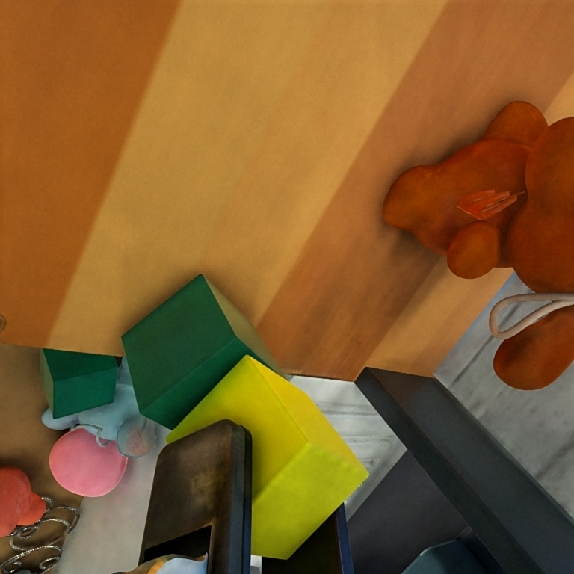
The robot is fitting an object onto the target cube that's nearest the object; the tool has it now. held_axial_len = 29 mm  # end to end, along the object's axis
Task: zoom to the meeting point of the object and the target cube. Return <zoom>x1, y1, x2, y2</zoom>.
<zoom>10, 210, 360, 560</zoom>
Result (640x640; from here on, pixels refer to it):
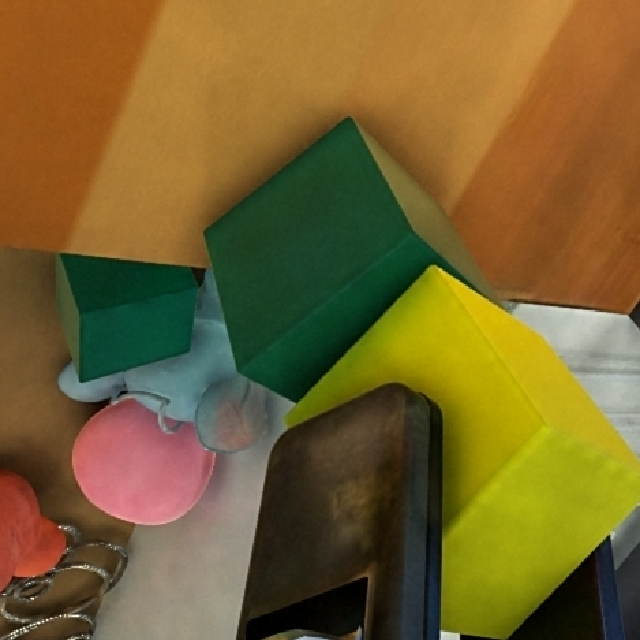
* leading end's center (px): [422, 372]
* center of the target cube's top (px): [387, 347]
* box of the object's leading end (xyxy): [280, 260, 542, 466]
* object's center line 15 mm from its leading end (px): [469, 452]
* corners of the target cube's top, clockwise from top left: [233, 374], [413, 231], [515, 324], [365, 443]
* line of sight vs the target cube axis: 52.0°
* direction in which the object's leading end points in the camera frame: [-0.48, -0.48, 0.73]
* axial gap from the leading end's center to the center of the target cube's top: 1.9 mm
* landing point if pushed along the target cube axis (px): [417, 363]
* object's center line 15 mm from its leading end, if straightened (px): [462, 459]
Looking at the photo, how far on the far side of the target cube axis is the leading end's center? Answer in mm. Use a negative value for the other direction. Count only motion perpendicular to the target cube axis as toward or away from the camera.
6.5
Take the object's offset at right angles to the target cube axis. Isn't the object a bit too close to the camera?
No
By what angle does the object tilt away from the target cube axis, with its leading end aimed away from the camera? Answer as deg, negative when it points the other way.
2.5
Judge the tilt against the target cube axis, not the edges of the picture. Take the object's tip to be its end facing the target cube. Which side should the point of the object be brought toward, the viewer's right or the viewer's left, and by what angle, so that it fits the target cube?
The viewer's right, 4.3°
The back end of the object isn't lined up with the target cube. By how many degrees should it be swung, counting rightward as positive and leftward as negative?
-4.3°
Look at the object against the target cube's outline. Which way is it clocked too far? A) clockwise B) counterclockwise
B
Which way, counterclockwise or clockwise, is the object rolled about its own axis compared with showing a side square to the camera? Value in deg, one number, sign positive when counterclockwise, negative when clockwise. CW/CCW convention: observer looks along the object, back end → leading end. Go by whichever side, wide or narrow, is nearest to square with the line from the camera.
21.0
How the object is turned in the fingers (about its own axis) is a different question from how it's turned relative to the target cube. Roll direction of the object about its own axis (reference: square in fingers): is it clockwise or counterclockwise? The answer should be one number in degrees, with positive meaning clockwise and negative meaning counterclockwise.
-2.7
